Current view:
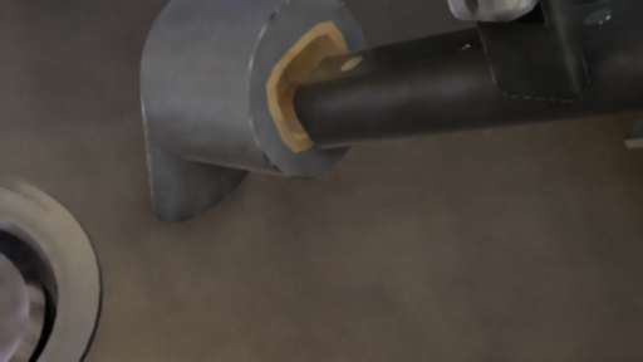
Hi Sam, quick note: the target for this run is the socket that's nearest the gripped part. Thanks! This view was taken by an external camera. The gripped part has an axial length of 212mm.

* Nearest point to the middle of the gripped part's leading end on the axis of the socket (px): (325,87)
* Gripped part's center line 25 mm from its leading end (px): (388,91)
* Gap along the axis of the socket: 4.6 mm

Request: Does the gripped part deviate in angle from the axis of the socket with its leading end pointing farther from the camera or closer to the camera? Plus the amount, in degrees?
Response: 9 deg farther

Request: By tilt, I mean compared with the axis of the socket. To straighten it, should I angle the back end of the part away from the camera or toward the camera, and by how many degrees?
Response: Away from the camera, 9 degrees
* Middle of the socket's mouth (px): (312,86)
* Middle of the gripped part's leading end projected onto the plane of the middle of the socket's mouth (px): (314,100)
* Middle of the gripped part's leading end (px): (327,101)

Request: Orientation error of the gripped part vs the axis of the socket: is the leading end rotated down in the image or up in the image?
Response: Down

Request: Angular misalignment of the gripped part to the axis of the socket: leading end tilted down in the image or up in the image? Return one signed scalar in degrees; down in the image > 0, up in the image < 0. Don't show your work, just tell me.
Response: +11

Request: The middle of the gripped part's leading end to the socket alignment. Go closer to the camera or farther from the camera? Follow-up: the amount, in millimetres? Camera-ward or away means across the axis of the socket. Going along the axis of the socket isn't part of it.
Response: 1.6 mm closer

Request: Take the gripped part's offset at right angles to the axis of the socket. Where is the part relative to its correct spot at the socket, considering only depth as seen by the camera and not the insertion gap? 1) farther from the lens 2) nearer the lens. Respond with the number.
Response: 1
